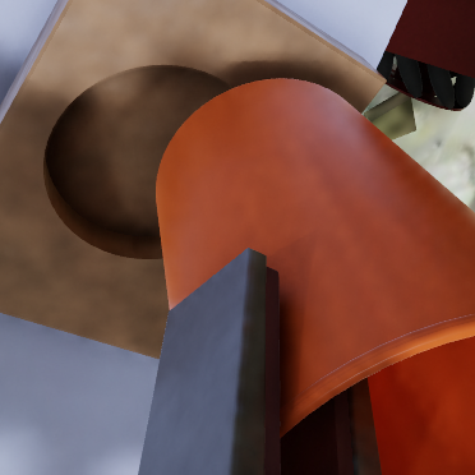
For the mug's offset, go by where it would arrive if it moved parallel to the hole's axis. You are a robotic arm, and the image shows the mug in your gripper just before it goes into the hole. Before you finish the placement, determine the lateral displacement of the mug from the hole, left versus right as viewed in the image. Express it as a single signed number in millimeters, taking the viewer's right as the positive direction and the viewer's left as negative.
+29.9 mm
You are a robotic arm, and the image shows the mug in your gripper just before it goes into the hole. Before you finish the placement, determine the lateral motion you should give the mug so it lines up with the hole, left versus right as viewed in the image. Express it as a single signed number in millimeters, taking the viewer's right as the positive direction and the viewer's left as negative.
-29.9 mm
